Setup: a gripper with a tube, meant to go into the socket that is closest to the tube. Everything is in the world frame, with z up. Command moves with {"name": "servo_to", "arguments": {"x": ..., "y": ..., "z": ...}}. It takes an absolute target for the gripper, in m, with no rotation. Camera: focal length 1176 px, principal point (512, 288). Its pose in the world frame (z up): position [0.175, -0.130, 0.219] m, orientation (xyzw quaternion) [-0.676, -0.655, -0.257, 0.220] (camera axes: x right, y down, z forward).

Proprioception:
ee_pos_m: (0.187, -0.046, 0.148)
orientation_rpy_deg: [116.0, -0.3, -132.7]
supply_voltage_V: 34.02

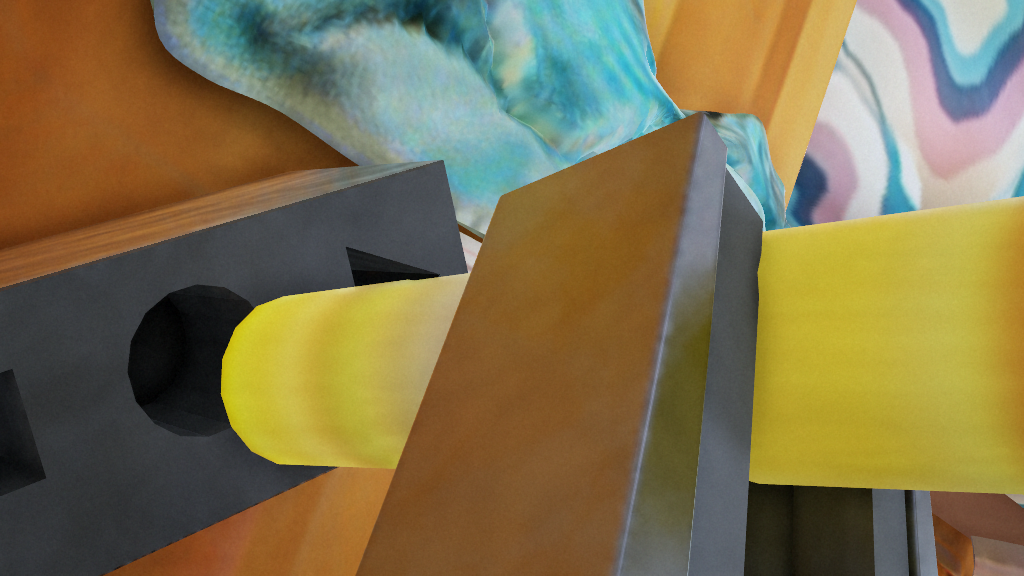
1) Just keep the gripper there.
{"name": "servo_to", "arguments": {"x": 0.187, "y": -0.046, "z": 0.148}}
